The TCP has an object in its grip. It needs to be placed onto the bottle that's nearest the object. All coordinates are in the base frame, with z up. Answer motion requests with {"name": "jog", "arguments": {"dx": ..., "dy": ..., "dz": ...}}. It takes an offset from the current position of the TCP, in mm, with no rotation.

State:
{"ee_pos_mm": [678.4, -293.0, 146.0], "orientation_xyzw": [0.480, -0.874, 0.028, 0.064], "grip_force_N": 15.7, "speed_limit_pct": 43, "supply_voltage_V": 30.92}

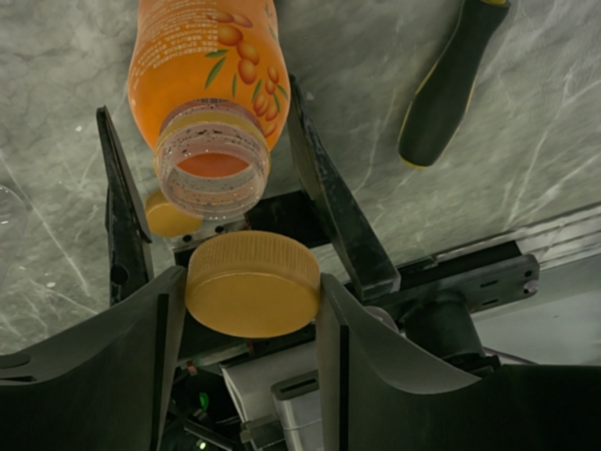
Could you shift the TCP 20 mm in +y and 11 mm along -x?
{"name": "jog", "arguments": {"dx": -11.0, "dy": 20.0, "dz": 0.0}}
